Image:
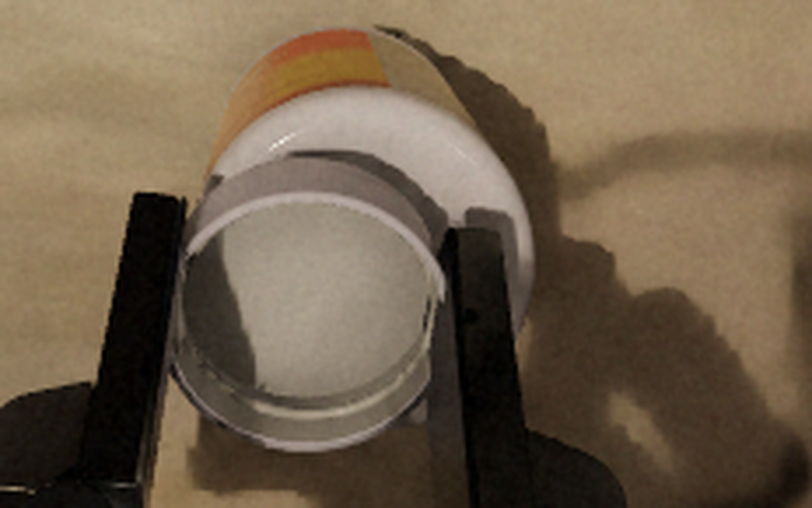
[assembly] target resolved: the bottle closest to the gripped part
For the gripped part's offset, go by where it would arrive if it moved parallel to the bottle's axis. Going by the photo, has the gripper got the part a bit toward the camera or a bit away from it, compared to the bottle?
A bit toward the camera, 3.3 mm.
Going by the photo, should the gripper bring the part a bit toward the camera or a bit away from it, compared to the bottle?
A bit away from the camera, 3.3 mm.
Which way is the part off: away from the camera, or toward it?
toward
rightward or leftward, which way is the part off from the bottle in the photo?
leftward
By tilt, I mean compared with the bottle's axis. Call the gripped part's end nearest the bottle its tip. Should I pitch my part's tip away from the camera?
Yes.
